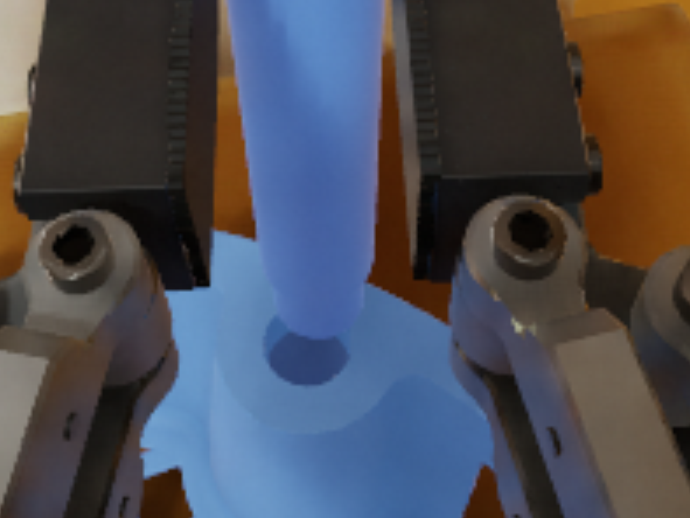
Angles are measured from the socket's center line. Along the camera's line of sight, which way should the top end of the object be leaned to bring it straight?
Away from the camera
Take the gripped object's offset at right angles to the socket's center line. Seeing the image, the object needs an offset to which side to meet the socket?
The left
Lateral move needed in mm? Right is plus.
-3 mm
